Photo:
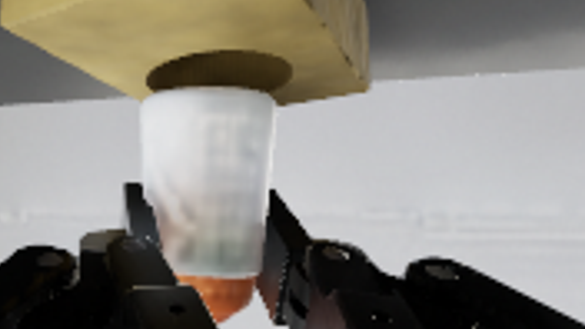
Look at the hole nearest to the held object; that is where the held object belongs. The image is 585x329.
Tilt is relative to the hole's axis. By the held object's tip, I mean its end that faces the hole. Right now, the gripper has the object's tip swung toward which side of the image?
Right
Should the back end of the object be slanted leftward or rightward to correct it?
It should be slanted rightward.
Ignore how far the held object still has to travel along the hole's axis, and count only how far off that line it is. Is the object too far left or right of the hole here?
left
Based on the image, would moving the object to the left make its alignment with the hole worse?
Yes
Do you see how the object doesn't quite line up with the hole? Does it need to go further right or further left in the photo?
It needs to go further right.
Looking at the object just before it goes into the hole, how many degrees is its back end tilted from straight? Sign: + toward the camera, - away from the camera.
-8°
